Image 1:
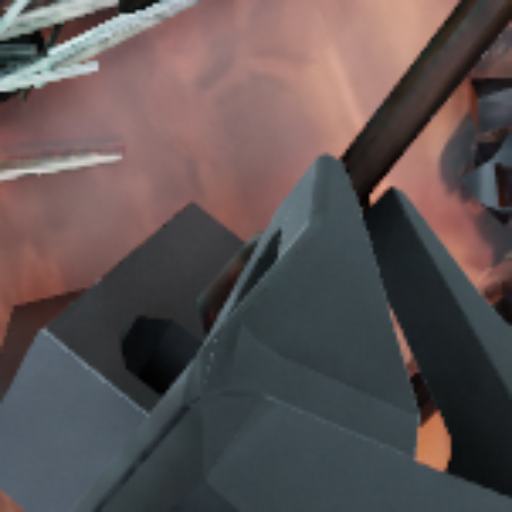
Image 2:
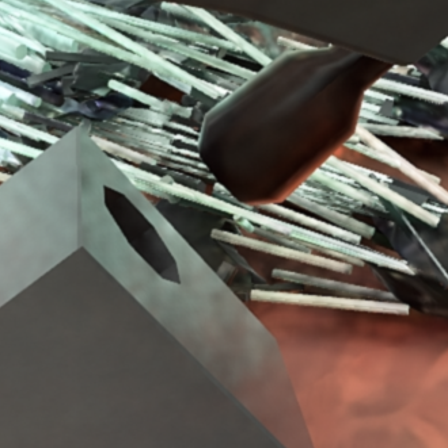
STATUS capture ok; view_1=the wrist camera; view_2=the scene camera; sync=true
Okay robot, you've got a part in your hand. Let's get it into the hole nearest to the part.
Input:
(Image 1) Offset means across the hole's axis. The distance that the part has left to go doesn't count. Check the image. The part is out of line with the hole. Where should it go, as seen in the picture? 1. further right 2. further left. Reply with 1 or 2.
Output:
2
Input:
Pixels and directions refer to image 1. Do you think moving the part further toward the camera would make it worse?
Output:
Yes
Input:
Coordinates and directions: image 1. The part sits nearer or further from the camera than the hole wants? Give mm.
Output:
Nearer, 3.8 mm.
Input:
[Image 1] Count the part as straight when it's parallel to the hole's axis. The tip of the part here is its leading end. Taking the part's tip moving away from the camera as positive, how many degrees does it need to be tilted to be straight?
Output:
-6°
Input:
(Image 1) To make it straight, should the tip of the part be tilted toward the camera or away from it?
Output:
The tip should be tilted 6° toward the camera.
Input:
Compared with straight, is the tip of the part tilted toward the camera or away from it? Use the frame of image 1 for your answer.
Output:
The tip is tilted 6° away from the camera.
